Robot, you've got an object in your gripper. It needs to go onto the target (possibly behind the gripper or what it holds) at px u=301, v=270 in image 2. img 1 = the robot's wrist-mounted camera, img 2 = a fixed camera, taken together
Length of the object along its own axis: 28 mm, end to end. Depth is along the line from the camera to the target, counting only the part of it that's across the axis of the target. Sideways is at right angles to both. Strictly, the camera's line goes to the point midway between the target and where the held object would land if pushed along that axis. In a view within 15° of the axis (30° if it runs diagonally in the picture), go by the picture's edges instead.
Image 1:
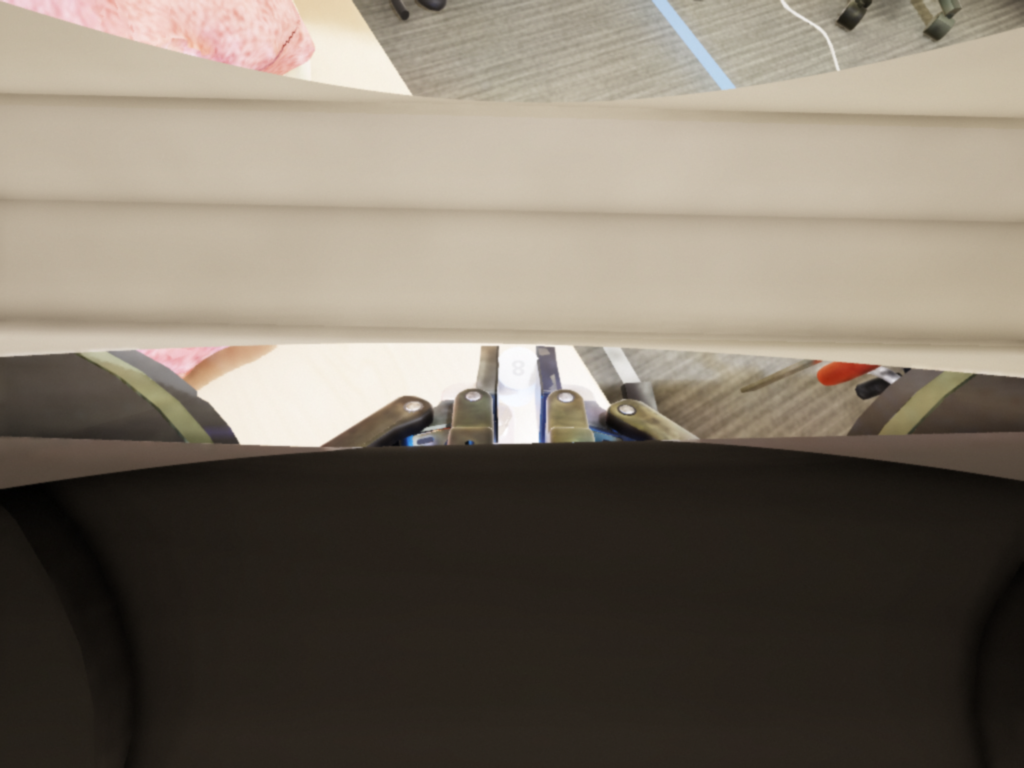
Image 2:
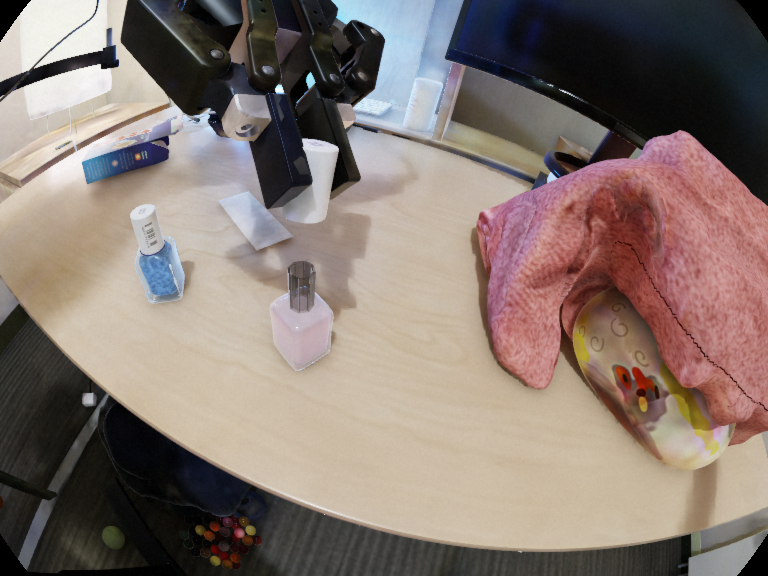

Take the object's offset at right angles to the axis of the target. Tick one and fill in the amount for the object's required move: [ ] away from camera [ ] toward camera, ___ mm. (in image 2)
Away from camera, 5 mm
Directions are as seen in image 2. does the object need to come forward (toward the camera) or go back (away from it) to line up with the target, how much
back, 5 mm
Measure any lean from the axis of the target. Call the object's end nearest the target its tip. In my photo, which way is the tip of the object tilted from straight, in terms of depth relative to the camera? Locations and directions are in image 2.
Toward the camera
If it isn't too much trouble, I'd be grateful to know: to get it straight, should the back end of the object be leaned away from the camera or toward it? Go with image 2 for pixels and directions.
Toward
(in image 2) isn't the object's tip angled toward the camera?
yes
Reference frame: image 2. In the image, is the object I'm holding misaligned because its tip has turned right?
No
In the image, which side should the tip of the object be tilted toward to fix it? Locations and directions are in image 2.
Right
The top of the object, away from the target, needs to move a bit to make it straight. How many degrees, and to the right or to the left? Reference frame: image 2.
5° to the left
